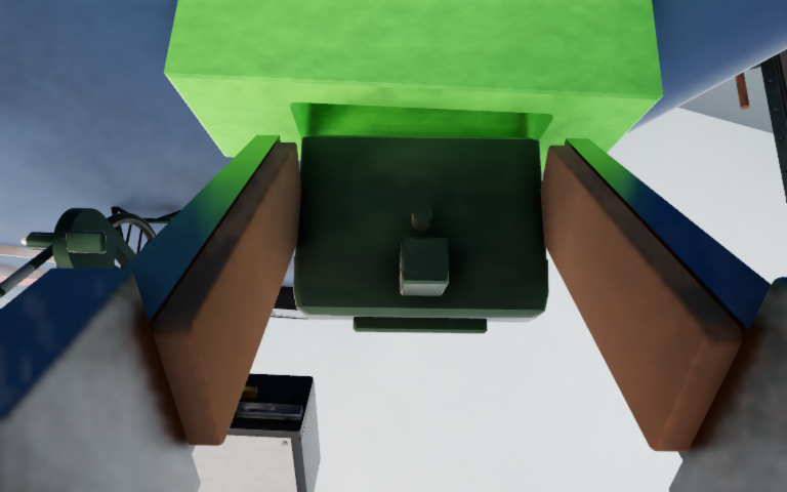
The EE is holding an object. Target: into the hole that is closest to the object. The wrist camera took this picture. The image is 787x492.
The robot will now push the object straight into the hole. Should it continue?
Yes. It's lined up and straight, so slide it straight in.

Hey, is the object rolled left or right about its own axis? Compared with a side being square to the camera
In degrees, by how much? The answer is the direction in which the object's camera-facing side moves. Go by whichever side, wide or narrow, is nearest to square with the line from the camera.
Right, 3.1 degrees
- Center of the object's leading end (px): [418, 152]
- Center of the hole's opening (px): [418, 133]
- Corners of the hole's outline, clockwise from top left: [288, 101], [556, 114], [527, 159], [304, 148]
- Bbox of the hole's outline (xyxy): [288, 101, 556, 159]
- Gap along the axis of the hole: 4.0 mm
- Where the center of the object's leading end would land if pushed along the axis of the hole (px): [419, 133]
